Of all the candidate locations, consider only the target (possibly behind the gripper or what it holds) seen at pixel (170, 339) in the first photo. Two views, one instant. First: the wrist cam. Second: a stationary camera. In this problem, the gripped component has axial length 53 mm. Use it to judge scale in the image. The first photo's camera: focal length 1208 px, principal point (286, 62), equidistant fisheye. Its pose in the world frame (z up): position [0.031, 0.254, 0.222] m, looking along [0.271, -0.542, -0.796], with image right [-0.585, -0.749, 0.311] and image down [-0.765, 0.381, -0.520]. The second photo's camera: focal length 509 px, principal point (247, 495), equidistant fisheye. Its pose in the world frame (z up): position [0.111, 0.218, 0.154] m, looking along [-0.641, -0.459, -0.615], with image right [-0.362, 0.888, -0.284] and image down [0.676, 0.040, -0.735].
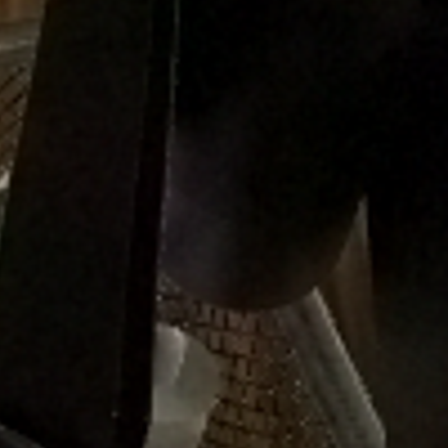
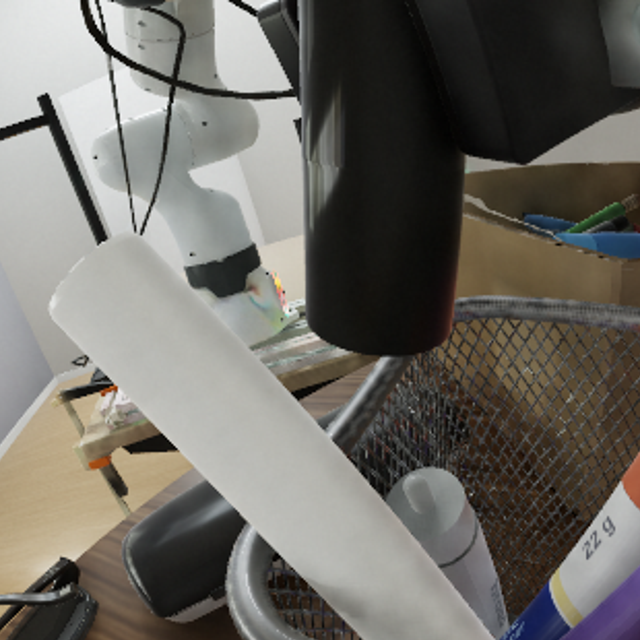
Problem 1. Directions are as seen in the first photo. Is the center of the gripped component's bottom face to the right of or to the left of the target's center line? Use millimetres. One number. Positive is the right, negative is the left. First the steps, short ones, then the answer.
Leading end at (246, 213), target at (170, 339)
Gap along the axis ≈ 28.1 mm
Pushed straight on, it lands at (173, 319)
Its miss has a component of 1.9 px to the right
Scale that way ≈ 9.01 px/mm
Offset = 1.9 / 9.01 = 0.2 mm
Answer: 0.2

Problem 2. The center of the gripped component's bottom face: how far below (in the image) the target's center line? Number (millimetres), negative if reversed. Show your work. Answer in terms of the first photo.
Leading end at (246, 213), target at (170, 339)
Gap along the axis ≈ 28.1 mm
Pushed straight on, it lands at (173, 319)
Its miss has a component of 19.8 px toward the top of the picture
Scale that way ≈ 8.55 px/mm
Offset = 19.8 / 8.55 = 2.3 mm
Answer: -2.3

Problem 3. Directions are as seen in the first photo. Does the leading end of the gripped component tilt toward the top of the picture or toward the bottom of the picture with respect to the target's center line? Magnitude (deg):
Up, 5°

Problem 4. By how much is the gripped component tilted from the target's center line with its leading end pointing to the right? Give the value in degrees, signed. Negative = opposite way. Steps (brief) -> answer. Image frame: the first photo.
Leading end at (246, 213)
30 mm back along its center line: (276, 56)
If it were straight, that would be at (369, 31)
The difference has a component of 90.9 px to the left
At about 14.11 px/mm, that's 90.9 / 14.11 = 6.4 mm
Its back end leans asin(6.4 / 30) = 12° that way, so its leading end points to the right
Answer: 12
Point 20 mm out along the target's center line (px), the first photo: (219, 271)
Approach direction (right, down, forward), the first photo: [-0.31, 0.52, 0.80]
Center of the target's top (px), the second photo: (415, 478)
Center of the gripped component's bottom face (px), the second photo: (378, 318)
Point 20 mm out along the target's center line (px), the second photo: (401, 366)
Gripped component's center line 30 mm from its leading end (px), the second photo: (382, 76)
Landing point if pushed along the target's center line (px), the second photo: (403, 485)

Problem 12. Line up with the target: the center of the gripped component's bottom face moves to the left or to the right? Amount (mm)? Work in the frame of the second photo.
Right, 1.9 mm

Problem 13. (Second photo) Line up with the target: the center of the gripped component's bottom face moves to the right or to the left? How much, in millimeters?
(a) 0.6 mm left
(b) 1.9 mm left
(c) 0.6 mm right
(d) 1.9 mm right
d

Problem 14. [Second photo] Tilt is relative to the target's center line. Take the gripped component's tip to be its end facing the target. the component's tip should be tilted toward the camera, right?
yes

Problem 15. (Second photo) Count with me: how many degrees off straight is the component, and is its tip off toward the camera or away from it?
6 degrees, away from the camera.
